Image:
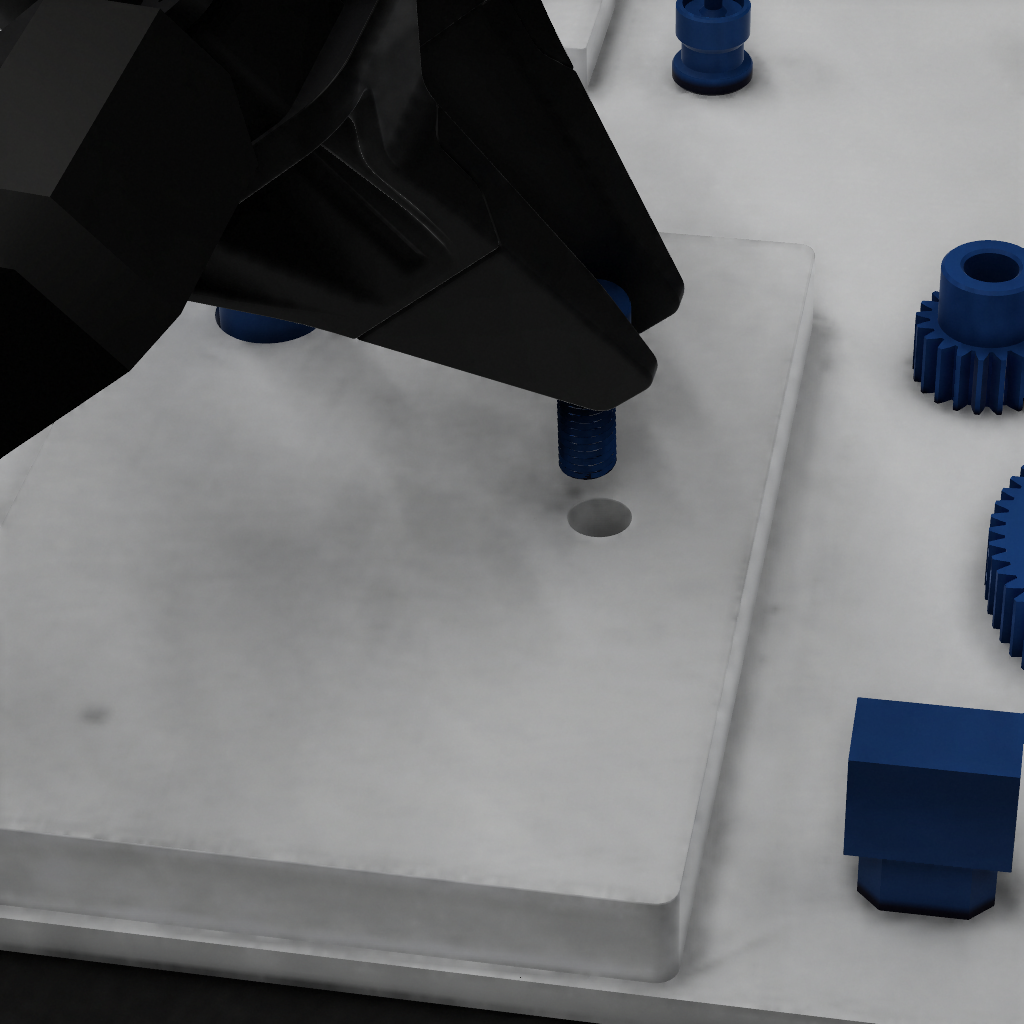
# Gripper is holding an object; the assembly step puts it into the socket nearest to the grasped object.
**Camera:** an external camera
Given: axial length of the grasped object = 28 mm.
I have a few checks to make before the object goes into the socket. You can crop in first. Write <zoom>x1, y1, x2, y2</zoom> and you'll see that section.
<zoom>500, 360, 690, 550</zoom>
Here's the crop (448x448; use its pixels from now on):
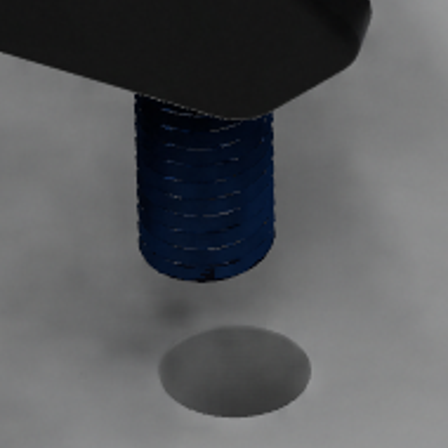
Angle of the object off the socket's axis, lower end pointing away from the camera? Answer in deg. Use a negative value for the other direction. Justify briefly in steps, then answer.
Lower end at [206, 241]
10 mm back along its center line: [203, 111]
If it were straight, that would be at [205, 104]
The difference has a component of 6.4 px nearer to the camera
At about 9.91 px/mm, that's 6.4 / 9.91 = 0.6 mm
Its back end leans asin(0.6 / 10) = 3° that way, so its lower end points further from the camera
Answer: 3
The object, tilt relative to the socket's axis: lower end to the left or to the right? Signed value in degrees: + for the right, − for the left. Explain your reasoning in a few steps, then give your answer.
Lower end at [206, 241]
10 mm back along its center line: [203, 111]
If it were straight, that would be at [205, 104]
The difference has a component of 1.6 px to the left
At about 17.03 px/mm, that's 1.6 / 17.03 = 0.1 mm
Its back end leans asin(0.1 / 10) = 1° that way, so its lower end points to the right
Answer: 1
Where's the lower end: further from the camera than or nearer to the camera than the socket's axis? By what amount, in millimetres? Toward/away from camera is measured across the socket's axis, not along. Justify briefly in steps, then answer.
Lower end at [206, 241], socket at [234, 369]
Gap along the axis ≈ 7.0 mm
Pushed straight in, it lands at [207, 334]
Its miss has a component of 34.9 px further from the camera
Scale that way ≈ 10.13 px/mm
Offset = 34.9 / 10.13 = 3.4 mm
Answer: further, 3.4 mm
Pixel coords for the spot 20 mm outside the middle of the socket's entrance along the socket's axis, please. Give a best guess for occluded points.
[232, 96]
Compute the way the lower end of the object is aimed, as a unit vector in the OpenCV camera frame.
[0.03, 0.75, 0.66]
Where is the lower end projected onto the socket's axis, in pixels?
[233, 275]
